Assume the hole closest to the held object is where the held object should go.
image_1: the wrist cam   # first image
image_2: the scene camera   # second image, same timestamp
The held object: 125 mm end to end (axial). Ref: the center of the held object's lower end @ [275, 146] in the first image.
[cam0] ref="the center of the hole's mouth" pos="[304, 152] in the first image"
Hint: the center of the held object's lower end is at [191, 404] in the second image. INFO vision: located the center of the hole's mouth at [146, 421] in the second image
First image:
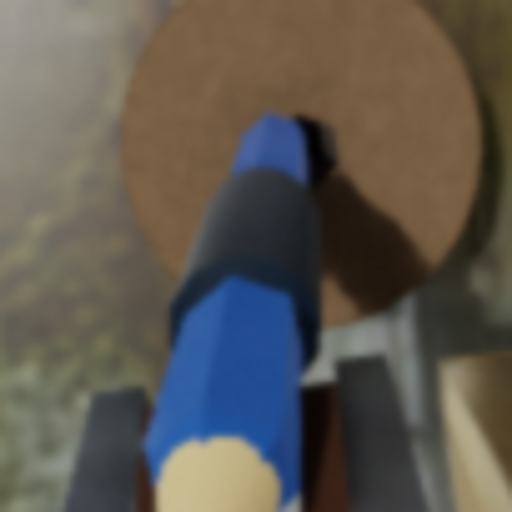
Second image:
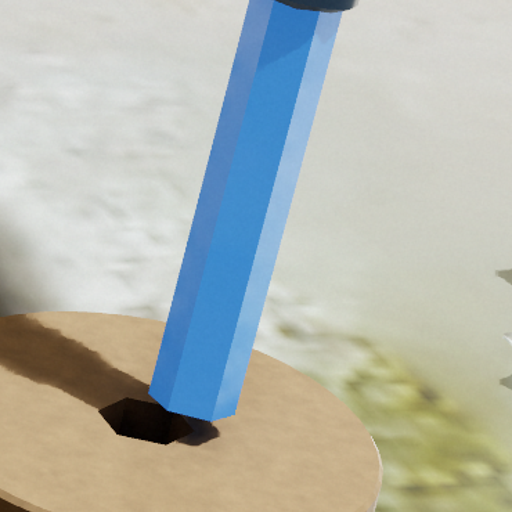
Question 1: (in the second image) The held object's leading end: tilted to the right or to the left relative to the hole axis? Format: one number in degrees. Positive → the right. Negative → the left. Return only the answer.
-2
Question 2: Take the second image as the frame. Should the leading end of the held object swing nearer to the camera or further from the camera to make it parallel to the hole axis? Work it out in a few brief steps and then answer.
If it were straight, the held object would be seen about 64° from end-on
It's seen about 72° from end-on
Its tail end leans 72 - 64 = 8° further from the camera, so its leading end points nearer to the camera
Final answer: Further
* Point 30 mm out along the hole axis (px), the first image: [322, 167]
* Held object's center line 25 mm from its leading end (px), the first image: [269, 183]
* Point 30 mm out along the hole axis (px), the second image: [202, 162]
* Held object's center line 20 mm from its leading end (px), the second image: [238, 225]
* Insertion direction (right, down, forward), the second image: [-0.16, 0.84, 0.52]
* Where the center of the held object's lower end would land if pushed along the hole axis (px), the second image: [186, 427]
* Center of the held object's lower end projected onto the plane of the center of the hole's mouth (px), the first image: [274, 145]
